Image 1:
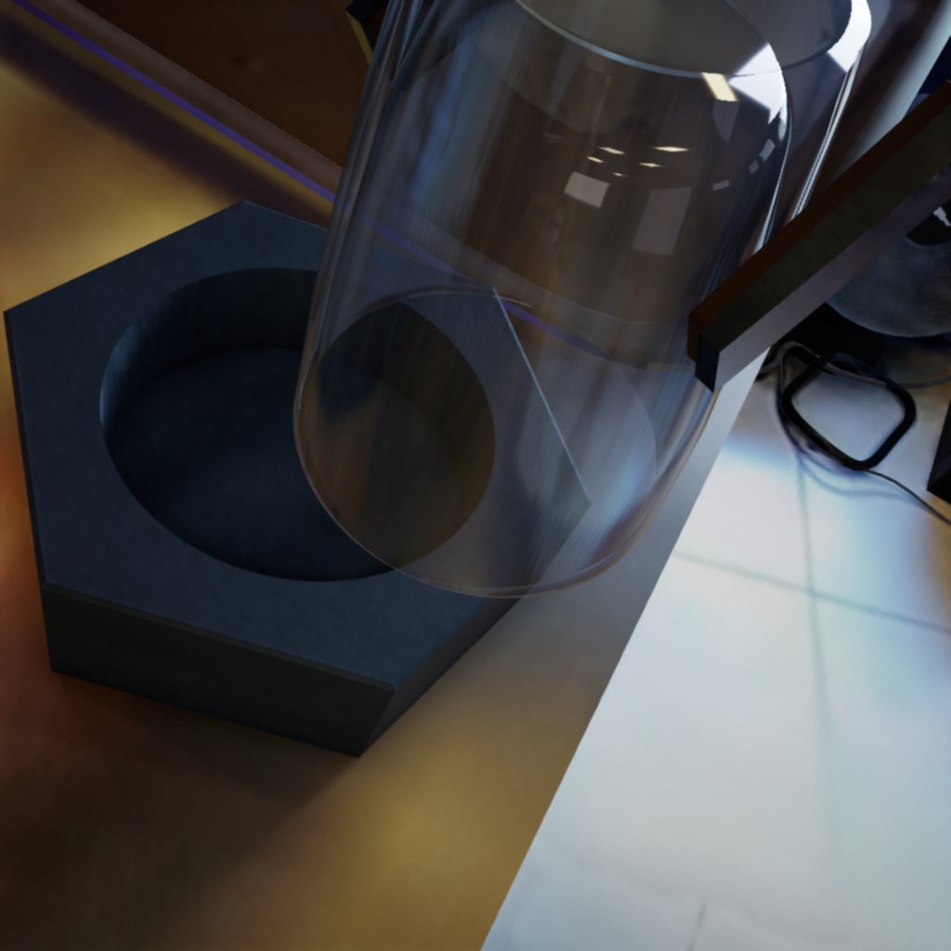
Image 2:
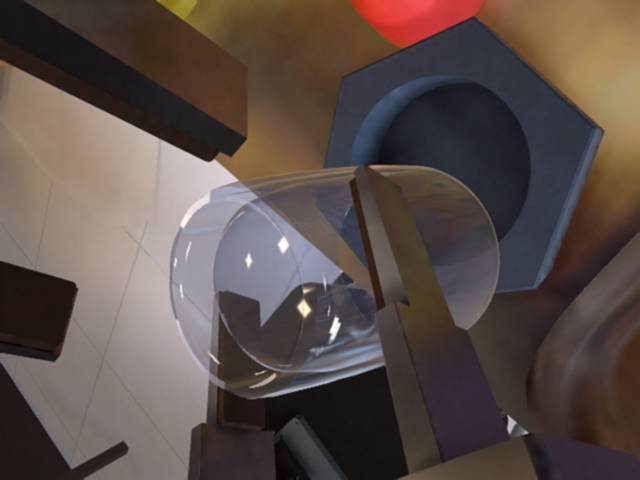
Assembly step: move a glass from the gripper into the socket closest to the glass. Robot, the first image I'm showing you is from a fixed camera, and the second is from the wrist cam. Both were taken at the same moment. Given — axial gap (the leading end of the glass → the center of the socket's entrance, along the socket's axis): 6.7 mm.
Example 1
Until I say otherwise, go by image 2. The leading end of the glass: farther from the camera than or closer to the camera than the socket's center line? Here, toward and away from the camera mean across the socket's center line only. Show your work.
Image 2: leading end at (409, 255), socket at (429, 173)
Image 1: leading end at (484, 430), socket at (308, 408)
Let g be the gap along the axis, d the offset away from image 2's camera, and s the offset downward in image 2
s ≈ 31.8 mm
In image 2 it looks 11.5 mm out along the axis: 0.37 g + 0.91 d - 0.19 s = 11.5
In image 1 it looks 4.2 mm out along the axis: 0.63 g - 0.69 d + 0.36 s = 4.2
Solving: g = 6.6 mm, d = 16.6 mm
Final answer: Farther

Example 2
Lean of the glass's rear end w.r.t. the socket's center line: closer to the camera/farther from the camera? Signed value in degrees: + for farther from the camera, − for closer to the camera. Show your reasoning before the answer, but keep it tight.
Leading end at (409, 255)
50 mm back along its center line: (345, 269)
If it were straight, that would be at (350, 281)
The difference has a component of 1.3 px farther from the camera
At about 2.35 px/mm, that's 1.3 / 2.35 = 0.6 mm
Its rear end leans asin(0.6 / 50) = 1° that way, so its leading end points closer to the camera
Final answer: 1

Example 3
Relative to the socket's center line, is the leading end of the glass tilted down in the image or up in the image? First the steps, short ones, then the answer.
Leading end at (409, 255)
50 mm back along its center line: (345, 269)
If it were straight, that would be at (350, 281)
The difference has a component of 13.4 px up in the image
At about 2.84 px/mm, that's 13.4 / 2.84 = 4.7 mm
Its rear end leans asin(4.7 / 50) = 5° that way, so its leading end points down in the image
Final answer: Down
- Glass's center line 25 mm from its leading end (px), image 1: (511, 354)
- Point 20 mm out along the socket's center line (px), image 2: (410, 176)
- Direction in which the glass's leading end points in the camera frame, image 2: [0.60, -0.07, 0.80]
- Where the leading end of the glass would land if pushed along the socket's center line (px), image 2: (415, 253)
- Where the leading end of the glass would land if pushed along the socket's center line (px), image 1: (475, 449)

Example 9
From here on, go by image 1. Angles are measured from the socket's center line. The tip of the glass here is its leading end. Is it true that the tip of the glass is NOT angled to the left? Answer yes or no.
yes

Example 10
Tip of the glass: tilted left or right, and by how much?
Right by 4°
